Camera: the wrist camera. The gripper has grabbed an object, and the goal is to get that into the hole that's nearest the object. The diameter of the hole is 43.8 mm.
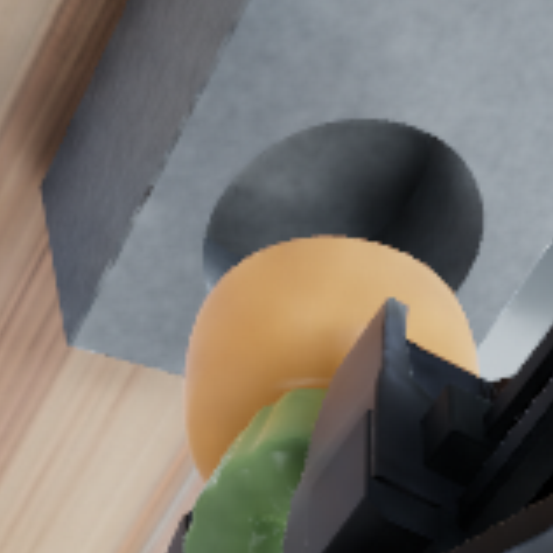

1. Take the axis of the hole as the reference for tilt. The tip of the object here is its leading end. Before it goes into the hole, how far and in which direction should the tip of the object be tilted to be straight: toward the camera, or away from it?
10.8° toward the camera
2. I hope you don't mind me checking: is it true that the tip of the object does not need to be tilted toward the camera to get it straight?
No
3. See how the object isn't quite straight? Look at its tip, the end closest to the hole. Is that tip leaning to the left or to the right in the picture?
Right
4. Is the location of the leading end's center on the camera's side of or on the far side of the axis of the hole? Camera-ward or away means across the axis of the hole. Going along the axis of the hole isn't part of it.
camera's side
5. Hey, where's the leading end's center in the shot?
[331, 353]
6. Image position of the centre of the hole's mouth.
[345, 244]
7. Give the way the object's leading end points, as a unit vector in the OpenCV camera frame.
[0.01, -0.52, 0.85]
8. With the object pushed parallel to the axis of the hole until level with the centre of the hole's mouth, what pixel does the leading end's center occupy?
[286, 239]
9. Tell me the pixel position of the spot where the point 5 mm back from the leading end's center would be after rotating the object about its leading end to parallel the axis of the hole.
[340, 377]
